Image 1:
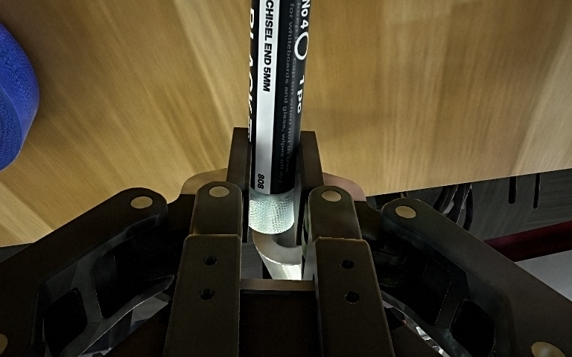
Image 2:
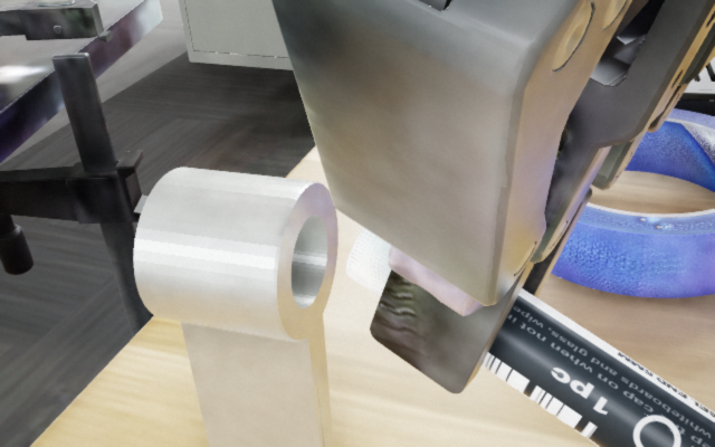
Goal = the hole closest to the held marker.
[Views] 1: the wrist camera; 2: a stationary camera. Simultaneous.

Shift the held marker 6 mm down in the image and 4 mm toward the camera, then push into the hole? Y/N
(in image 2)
No. Tilt the held marker's tail end 25° up in the image, pivoting on its leading end. Then make that move, and slide it straight in.
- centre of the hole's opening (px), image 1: (293, 225)
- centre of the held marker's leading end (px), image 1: (270, 219)
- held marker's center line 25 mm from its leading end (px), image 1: (272, 161)
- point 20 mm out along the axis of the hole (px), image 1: (282, 197)
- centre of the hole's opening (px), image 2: (310, 261)
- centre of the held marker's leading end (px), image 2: (371, 239)
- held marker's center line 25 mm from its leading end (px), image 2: (470, 305)
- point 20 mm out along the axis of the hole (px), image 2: (401, 274)
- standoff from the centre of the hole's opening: 12 mm
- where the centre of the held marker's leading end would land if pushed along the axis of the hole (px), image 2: (320, 233)
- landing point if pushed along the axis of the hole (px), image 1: (276, 234)
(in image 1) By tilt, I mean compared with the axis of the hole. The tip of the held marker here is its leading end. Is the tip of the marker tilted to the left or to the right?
The tip is tilted to the left.
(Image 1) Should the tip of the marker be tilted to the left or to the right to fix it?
The tip should be tilted to the right.
